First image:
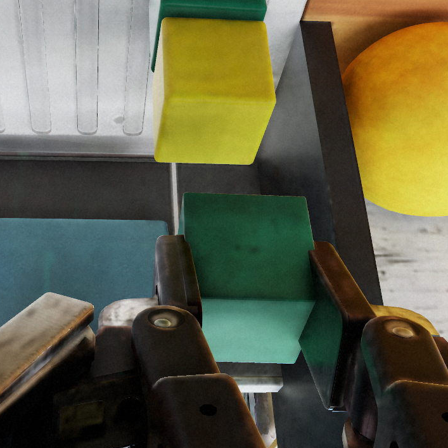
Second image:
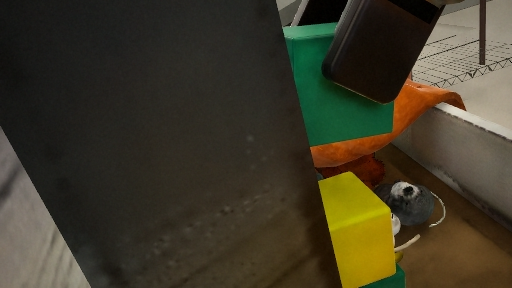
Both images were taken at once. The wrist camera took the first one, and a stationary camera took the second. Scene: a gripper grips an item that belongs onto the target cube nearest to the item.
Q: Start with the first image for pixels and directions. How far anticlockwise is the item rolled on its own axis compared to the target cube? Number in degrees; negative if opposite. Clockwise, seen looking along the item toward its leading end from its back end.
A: 2

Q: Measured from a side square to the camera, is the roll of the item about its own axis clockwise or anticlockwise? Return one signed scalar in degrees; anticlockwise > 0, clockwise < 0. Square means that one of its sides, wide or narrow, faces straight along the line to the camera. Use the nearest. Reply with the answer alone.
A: -12

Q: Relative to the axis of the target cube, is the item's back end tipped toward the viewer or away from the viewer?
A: Toward

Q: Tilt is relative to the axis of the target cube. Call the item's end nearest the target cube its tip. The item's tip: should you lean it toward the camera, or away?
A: toward
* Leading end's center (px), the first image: (235, 230)
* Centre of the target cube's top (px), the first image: (211, 136)
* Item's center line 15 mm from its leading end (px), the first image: (240, 280)
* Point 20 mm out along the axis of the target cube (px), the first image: (217, 199)
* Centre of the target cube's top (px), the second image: (330, 198)
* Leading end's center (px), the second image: (324, 126)
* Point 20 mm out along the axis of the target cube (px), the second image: (321, 148)
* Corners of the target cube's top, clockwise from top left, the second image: (278, 192), (350, 168), (391, 206), (306, 236)
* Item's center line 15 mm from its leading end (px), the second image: (324, 78)
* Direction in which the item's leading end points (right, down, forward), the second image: [0.07, 0.93, 0.36]
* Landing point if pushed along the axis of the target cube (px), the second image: (337, 203)
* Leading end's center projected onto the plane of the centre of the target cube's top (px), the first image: (226, 135)

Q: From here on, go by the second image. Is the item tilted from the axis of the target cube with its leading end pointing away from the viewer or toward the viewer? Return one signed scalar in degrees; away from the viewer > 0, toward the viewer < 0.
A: -5
